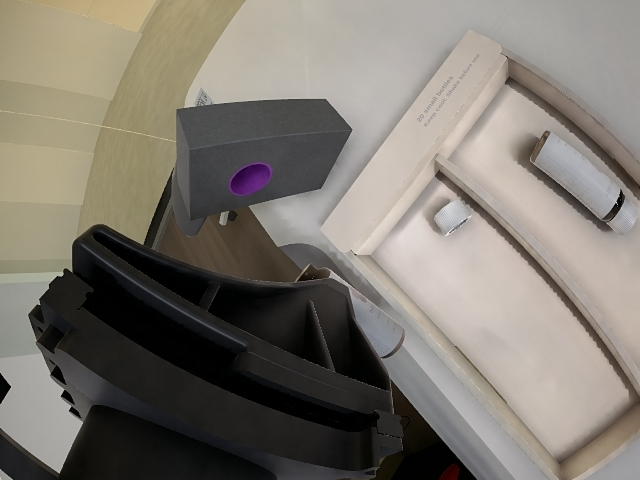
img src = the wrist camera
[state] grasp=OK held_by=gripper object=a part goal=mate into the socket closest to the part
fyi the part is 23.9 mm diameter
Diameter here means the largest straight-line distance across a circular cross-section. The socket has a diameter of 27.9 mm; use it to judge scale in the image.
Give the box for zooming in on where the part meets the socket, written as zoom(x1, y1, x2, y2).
zoom(110, 140, 450, 480)
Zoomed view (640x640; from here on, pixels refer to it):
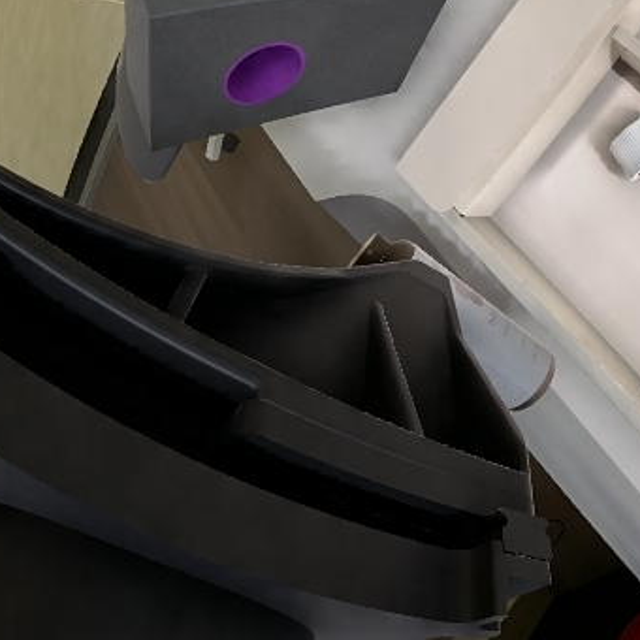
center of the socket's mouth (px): (265, 74)
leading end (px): (360, 253)
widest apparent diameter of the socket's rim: 81 px
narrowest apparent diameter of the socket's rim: 47 px
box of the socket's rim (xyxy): [227, 45, 301, 101]
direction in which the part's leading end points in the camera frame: [-0.77, -0.63, -0.10]
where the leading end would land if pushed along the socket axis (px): (265, 74)
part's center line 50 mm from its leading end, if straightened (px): (447, 405)
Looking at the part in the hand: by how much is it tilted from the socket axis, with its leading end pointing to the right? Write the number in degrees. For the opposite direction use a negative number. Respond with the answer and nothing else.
-23
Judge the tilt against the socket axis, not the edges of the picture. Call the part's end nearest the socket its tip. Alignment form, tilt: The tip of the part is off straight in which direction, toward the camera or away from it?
The tip is off straight by 22° toward the camera.
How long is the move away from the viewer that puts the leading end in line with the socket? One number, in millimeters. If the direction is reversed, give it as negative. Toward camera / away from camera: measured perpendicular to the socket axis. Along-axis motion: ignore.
0.0
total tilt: 32°
